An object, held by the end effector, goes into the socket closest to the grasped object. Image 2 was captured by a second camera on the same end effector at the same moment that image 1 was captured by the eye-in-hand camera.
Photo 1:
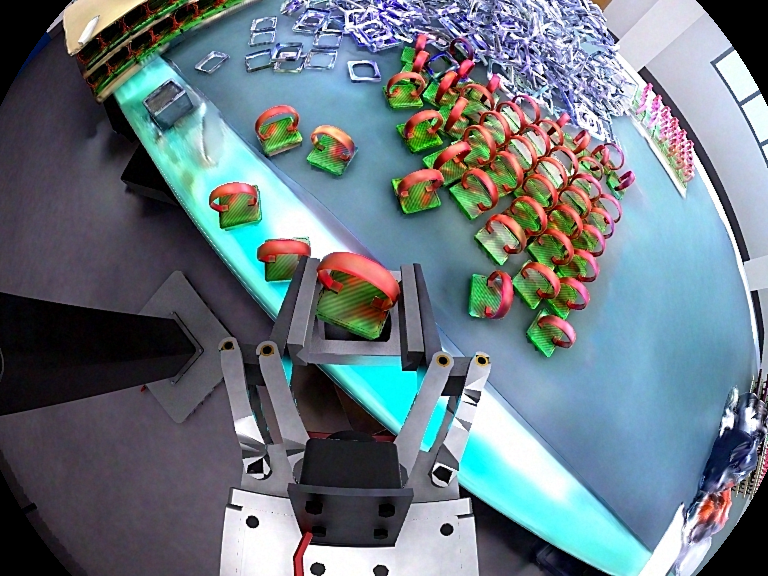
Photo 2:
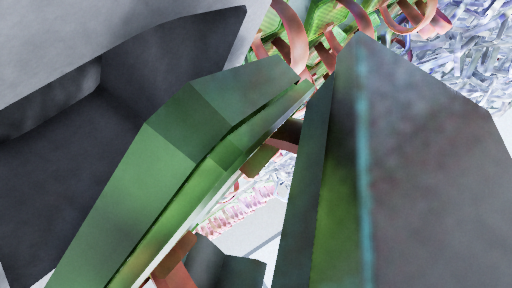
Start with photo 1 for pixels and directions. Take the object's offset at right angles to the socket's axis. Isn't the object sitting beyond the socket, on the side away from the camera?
Yes
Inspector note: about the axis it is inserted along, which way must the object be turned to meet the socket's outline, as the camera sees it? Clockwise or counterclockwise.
counterclockwise
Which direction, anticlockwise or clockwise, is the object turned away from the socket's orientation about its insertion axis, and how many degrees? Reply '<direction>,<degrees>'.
clockwise,20
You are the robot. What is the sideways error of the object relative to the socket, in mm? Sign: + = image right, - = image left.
+1.1 mm
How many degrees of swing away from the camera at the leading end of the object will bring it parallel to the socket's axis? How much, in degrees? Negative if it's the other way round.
1
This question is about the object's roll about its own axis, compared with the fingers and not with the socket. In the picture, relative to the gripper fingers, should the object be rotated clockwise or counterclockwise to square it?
It should be rotated counterclockwise.
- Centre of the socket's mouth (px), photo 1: (355,309)
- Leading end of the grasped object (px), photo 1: (356,301)
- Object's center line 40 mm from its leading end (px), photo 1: (357,272)
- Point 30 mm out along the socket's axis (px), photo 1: (352,291)
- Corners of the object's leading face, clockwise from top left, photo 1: (337,264), (398,288), (377,343), (311,316)
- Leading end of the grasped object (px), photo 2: (168,166)
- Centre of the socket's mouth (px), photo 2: (130,154)
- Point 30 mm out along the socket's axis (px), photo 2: (272,277)
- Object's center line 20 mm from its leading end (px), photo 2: (257,246)
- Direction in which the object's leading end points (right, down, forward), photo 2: [-0.75, -0.66, 0.04]
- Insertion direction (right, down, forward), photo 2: [-0.77, -0.63, 0.11]
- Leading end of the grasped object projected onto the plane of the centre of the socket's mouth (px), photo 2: (144,146)
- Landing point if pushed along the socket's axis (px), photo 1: (356,305)
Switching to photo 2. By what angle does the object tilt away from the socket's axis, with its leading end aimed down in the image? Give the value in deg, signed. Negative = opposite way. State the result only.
-1
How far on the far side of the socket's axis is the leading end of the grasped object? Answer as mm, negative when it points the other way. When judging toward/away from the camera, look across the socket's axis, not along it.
2.1
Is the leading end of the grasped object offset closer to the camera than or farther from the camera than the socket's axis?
Farther
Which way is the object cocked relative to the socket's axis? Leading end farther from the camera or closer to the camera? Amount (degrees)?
Closer, 4°
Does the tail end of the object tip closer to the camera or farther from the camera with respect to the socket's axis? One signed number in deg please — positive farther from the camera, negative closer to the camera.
4
